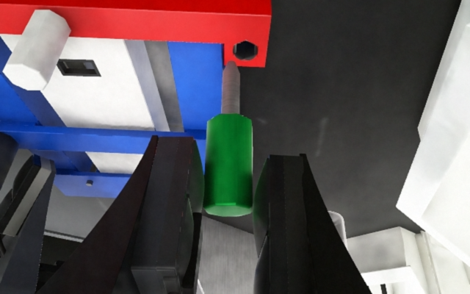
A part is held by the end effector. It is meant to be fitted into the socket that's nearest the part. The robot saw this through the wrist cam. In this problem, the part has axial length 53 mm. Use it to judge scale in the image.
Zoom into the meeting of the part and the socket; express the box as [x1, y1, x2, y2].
[160, 0, 300, 140]
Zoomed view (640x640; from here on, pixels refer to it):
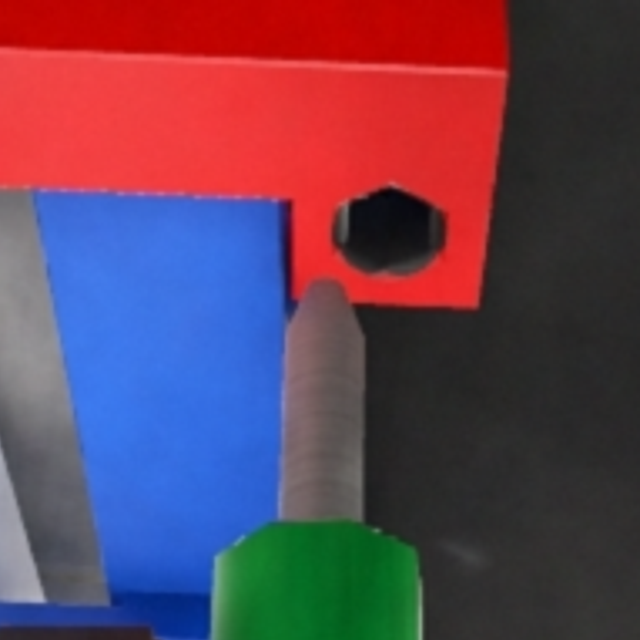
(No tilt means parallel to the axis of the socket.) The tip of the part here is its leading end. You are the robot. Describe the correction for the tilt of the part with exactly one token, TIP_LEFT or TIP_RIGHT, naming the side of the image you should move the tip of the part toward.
TIP_RIGHT
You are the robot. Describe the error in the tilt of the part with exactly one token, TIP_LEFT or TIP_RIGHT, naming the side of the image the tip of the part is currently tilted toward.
TIP_LEFT
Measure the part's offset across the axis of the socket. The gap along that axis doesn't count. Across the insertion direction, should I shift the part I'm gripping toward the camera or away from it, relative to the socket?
I should shift it away from the camera.
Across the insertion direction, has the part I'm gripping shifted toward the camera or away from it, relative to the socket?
It has shifted toward the camera.
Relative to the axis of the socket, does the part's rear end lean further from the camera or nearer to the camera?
further
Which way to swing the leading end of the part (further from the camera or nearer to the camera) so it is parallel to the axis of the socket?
further
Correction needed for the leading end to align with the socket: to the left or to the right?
right
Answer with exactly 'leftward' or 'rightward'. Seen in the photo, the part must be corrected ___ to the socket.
rightward
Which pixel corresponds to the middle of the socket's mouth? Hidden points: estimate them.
(388, 235)
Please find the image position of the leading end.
(325, 286)
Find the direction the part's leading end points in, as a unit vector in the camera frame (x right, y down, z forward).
[0.01, -0.91, 0.41]
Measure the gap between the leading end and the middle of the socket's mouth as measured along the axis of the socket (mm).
8.9
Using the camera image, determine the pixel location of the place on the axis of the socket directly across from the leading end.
(386, 315)
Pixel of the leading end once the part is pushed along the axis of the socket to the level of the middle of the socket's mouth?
(330, 205)
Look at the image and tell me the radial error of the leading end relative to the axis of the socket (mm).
5.6
